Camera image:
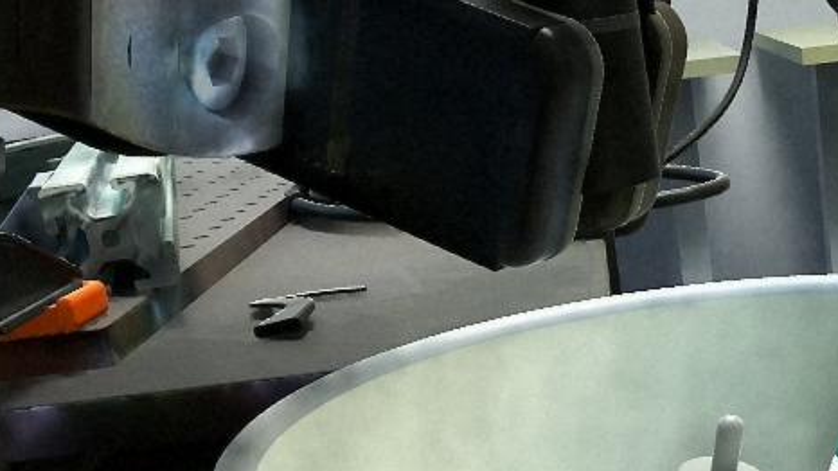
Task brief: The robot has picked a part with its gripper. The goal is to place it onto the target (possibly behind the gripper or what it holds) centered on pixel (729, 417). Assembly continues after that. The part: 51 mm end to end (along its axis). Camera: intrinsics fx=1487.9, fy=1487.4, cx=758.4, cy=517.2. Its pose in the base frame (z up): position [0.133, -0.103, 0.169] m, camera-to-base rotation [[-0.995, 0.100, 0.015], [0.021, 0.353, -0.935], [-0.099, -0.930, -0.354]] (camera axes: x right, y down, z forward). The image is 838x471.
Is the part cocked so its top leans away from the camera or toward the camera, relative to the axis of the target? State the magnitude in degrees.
Toward, 1°
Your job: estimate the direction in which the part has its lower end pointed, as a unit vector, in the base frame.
[-0.01, -0.01, -1.00]
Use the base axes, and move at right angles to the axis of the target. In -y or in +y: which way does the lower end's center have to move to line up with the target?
-y
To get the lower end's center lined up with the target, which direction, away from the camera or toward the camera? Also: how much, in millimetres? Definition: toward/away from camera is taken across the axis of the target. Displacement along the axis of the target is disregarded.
Away, 0.4 mm
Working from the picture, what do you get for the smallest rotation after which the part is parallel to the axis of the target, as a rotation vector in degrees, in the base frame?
[1, -1, 0]
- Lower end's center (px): x=594, y=182
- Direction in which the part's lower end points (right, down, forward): [0.11, 0.92, 0.37]
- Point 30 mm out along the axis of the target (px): x=694, y=98
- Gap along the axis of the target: 23.7 mm
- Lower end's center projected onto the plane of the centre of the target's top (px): x=628, y=430
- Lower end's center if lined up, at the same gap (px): x=702, y=170
